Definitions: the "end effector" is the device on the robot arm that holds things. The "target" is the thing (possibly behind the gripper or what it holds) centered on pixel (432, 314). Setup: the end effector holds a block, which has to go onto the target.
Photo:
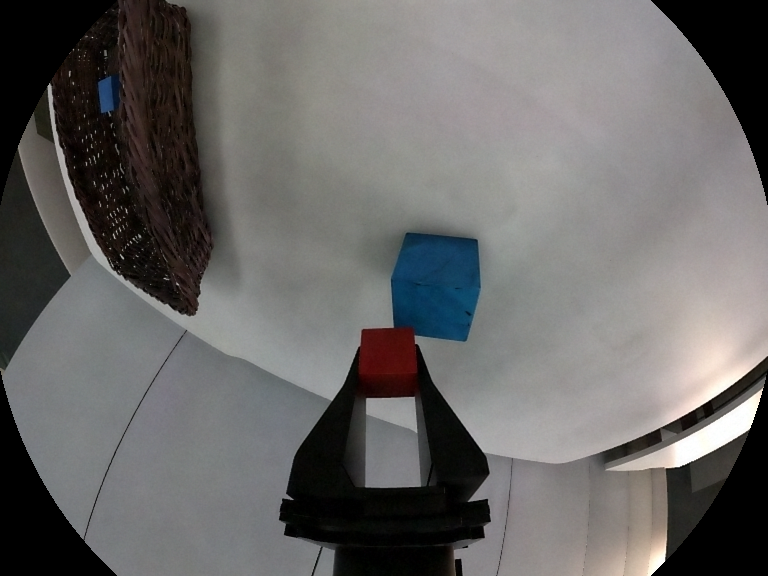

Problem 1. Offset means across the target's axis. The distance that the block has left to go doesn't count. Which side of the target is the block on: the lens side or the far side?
the far side

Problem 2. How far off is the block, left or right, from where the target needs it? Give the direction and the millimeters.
21.6 mm left

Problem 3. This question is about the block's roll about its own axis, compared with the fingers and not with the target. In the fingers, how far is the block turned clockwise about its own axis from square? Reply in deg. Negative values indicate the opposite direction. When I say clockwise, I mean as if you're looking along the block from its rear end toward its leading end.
0

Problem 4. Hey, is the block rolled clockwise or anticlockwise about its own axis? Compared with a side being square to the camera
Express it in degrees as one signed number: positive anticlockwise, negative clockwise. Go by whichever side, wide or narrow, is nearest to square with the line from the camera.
2
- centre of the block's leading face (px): [388, 343]
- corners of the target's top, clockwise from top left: [389, 278], [481, 288], [466, 343], [393, 333]
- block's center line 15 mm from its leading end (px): [389, 365]
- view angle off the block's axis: 55 degrees

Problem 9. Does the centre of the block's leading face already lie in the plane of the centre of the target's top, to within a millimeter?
no
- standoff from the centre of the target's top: 19.5 mm
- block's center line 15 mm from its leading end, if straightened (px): [382, 364]
